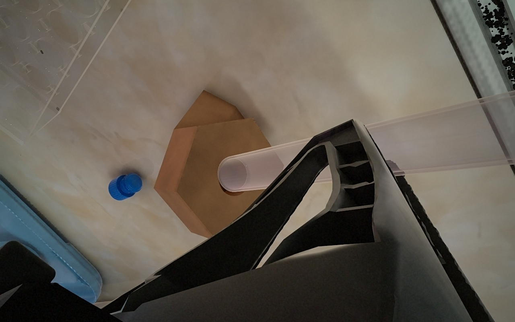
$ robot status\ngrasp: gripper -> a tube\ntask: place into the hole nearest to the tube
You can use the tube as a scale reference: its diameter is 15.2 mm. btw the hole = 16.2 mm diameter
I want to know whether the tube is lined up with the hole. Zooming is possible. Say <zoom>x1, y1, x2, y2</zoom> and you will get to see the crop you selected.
<zoom>180, 120, 310, 250</zoom>
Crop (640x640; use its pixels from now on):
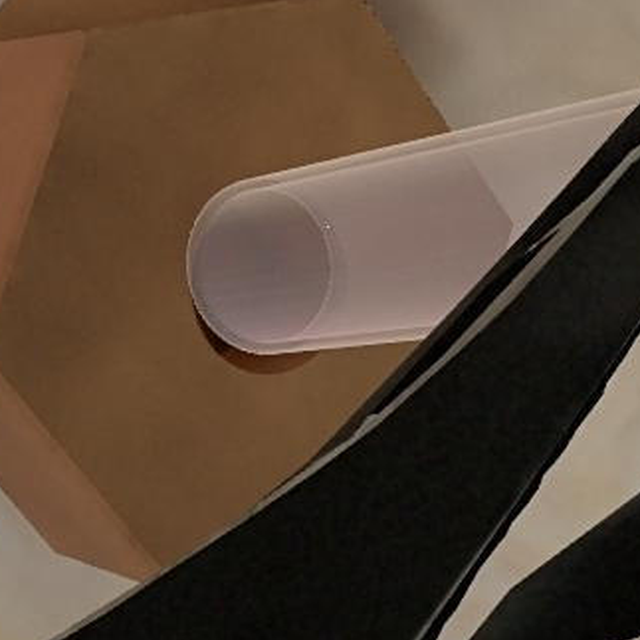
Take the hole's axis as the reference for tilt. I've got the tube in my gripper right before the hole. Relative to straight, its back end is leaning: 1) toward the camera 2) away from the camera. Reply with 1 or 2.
1
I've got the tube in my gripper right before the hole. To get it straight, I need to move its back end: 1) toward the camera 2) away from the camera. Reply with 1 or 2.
2
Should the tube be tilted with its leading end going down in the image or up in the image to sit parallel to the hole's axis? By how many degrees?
up, 7 deg
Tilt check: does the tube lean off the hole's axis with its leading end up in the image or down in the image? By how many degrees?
down, 7 deg
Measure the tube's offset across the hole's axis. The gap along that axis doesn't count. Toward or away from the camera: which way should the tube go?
Away from the camera
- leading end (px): (263, 266)
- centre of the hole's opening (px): (271, 282)
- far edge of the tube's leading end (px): (338, 271)
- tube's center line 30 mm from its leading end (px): (467, 232)
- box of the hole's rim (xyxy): [191, 191, 348, 374]
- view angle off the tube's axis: 30 deg
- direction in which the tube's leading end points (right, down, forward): [-0.55, 0.11, 0.83]
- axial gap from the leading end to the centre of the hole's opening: 3 mm
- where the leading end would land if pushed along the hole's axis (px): (246, 265)
